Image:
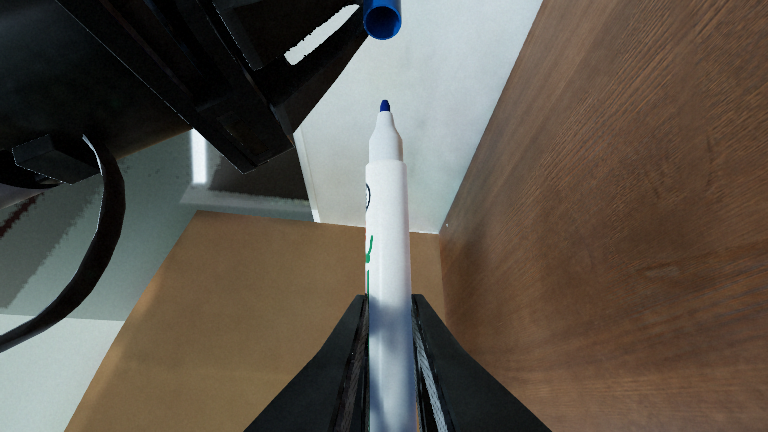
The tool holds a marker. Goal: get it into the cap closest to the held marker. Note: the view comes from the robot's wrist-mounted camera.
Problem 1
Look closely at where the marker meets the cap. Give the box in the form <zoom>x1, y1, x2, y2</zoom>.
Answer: <zoom>300, 0, 510, 210</zoom>
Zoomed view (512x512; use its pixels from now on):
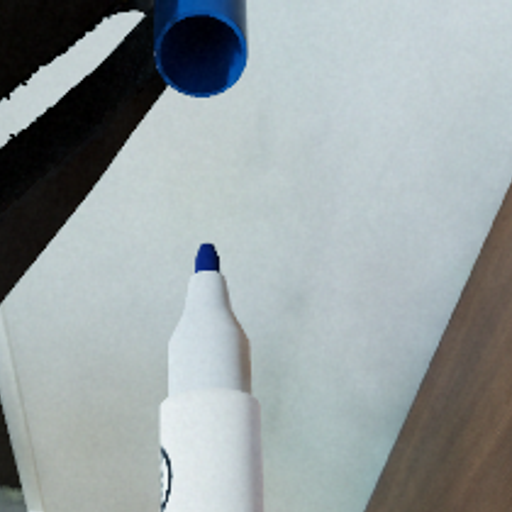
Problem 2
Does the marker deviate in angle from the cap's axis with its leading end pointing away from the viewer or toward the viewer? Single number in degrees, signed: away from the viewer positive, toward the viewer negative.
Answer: -6
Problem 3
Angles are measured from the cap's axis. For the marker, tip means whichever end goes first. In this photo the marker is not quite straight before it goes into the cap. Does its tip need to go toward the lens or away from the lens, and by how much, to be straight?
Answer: Away from the lens, 6°
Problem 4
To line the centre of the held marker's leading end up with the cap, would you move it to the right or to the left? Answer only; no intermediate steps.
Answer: left
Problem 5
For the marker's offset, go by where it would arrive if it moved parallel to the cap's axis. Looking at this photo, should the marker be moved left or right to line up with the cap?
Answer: It should be moved left.
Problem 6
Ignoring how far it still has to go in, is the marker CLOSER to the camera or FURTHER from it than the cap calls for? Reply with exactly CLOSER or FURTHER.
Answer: FURTHER
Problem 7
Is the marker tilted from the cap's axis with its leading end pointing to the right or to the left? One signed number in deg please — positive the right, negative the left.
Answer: -1
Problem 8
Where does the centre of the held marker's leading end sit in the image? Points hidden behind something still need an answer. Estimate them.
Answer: [207, 243]
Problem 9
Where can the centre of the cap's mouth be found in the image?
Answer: [201, 56]
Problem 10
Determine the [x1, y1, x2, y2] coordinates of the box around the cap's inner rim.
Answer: [159, 15, 242, 93]
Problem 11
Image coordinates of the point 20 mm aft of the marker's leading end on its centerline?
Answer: [209, 360]
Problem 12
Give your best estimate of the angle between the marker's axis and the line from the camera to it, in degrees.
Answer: 57
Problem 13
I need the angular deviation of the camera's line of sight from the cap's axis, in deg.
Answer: 39
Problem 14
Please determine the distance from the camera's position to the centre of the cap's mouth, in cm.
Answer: 13.4 cm
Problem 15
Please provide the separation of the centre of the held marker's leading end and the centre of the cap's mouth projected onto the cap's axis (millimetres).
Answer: 30.0
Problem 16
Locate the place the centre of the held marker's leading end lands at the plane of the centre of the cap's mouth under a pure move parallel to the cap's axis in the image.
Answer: [206, 96]
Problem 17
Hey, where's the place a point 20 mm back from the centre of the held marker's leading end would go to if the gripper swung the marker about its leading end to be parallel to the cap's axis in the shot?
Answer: [207, 354]
